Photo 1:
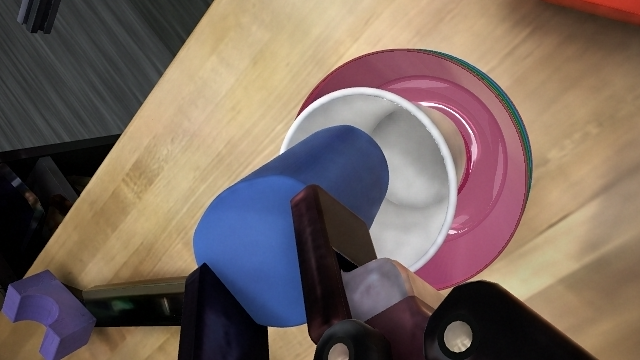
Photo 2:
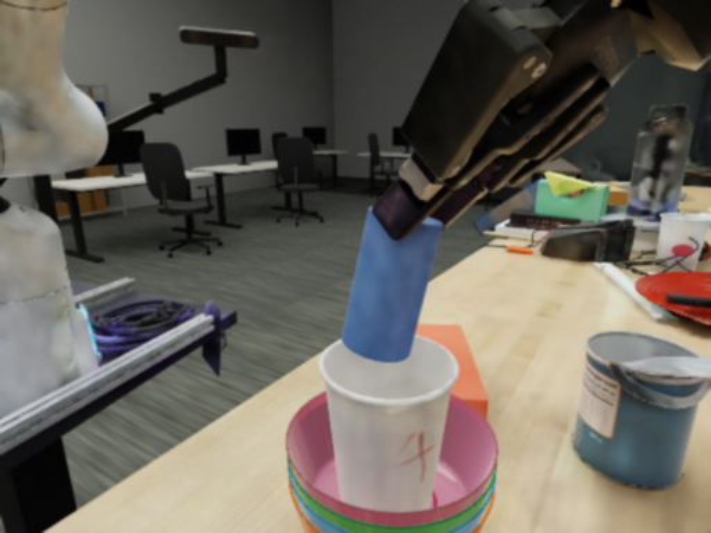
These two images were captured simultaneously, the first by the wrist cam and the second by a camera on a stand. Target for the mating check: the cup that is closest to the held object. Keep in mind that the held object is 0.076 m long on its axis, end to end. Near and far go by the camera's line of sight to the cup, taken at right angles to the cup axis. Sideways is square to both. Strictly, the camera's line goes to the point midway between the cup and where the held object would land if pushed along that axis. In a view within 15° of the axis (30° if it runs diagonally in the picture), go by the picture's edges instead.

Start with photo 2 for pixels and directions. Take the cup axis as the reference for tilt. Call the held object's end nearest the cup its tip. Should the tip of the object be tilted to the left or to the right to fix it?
The tip should be tilted to the right.
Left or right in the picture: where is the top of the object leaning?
Right
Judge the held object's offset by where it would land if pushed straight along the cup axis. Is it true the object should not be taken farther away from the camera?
Yes
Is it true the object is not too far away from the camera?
No
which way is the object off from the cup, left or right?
left
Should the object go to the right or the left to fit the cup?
It should go to the right.
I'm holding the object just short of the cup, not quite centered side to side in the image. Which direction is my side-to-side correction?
Rightward.
